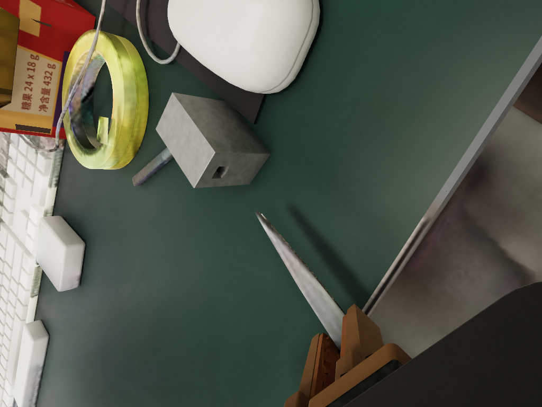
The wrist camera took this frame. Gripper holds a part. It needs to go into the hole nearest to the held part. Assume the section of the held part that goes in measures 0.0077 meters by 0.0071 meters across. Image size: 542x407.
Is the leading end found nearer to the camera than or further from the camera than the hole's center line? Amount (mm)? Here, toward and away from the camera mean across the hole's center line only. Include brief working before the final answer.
Leading end at [258, 213], hole at [220, 172]
Gap along the axis ≈ 31.5 mm
Pushed straight in, it lands at [225, 166]
Its miss has a component of 2.3 px nearer to the camera
Scale that way ≈ 1.05 px/mm
Offset = 2.3 / 1.05 = 2.2 mm
=> Nearer, 2.2 mm
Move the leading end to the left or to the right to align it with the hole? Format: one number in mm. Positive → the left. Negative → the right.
+3.6
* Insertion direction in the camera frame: [-0.55, -0.74, 0.39]
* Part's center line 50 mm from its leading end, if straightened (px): [322, 302]
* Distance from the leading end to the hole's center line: 4.2 mm
